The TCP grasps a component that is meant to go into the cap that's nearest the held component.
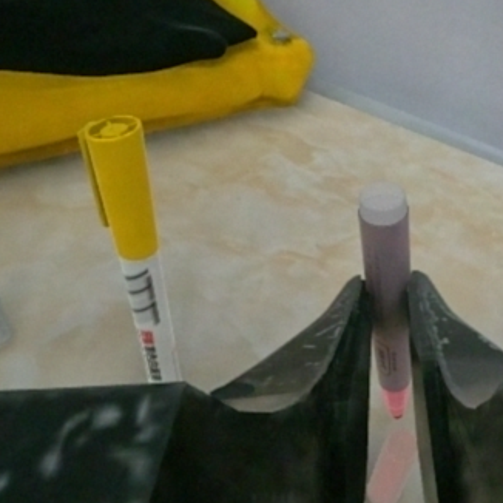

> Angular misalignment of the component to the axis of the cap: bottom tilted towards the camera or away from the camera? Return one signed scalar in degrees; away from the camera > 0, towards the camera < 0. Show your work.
Bottom at (397, 416)
50 mm back along its center line: (391, 335)
If it were straight, that would be at (427, 336)
The difference has a component of 10.5 px towards the camera
At about 2.69 px/mm, that's 10.5 / 2.69 = 3.9 mm
Its rear end leans asin(3.9 / 50) = 4° that way, so its bottom points away from the camera
Answer: 4

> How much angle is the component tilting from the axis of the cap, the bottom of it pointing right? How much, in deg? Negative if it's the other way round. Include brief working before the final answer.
Bottom at (397, 416)
50 mm back along its center line: (391, 335)
If it were straight, that would be at (427, 336)
The difference has a component of 33.0 px left
At about 3.32 px/mm, that's 33.0 / 3.32 = 9.9 mm
Its rear end leans asin(9.9 / 50) = 11° that way, so its bottom points right
Answer: 11

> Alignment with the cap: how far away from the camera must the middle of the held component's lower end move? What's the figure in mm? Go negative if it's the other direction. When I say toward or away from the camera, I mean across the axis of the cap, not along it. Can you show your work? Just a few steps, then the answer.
Bottom at (397, 416), cap at (402, 445)
Gap along the axis ≈ 1.9 mm
Pushed straight in, it lands at (396, 419)
Its miss has a component of 21.7 px away from the camera
Scale that way ≈ 2.63 px/mm
Offset = 21.7 / 2.63 = 8.3 mm
Answer: -8.3
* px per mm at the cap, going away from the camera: 2.7
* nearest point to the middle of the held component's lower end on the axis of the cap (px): (403, 443)
